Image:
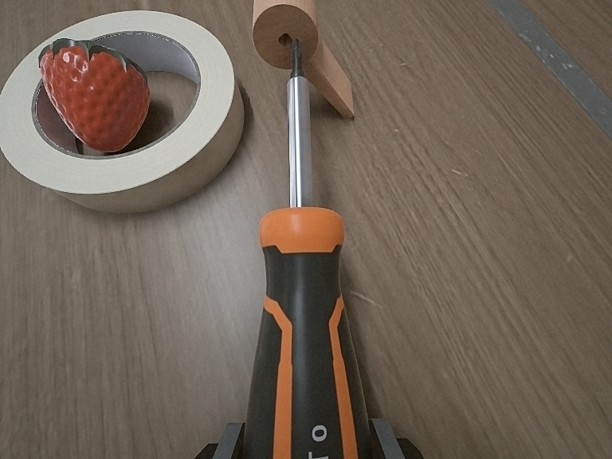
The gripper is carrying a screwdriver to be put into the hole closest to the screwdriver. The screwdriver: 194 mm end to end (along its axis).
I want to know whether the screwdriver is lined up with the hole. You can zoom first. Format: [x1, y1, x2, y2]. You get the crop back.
[220, 0, 360, 140]
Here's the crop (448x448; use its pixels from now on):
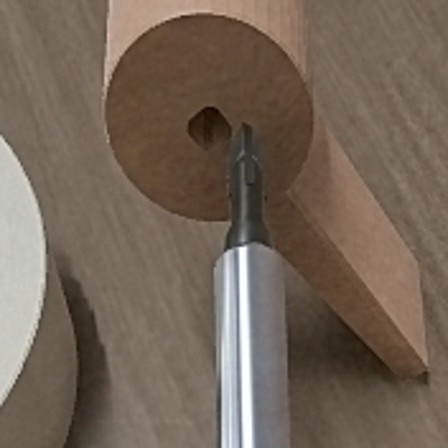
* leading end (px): (245, 126)
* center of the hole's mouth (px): (209, 129)
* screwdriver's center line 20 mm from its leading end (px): (249, 272)
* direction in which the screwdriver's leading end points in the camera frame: [-0.03, -0.99, 0.15]
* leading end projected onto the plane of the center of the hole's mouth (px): (245, 92)
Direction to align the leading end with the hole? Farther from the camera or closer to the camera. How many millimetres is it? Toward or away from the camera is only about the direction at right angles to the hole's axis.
5 mm farther
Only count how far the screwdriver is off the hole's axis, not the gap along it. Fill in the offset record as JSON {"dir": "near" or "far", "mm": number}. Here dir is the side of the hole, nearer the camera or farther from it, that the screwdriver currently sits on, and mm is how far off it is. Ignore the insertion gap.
{"dir": "near", "mm": 5}
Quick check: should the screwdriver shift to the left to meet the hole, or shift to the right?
It should shift to the left.
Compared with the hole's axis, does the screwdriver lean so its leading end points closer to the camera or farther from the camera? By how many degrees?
10° closer
